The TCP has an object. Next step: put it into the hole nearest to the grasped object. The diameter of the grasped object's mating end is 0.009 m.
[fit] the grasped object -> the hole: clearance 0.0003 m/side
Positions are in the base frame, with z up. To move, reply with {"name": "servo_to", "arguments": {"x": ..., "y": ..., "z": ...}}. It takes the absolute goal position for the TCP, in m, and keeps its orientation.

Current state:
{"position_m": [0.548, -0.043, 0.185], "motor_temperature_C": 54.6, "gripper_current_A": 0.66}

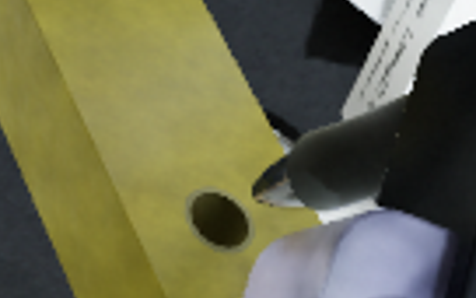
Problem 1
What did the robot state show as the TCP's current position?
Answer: [0.548, -0.043, 0.185]
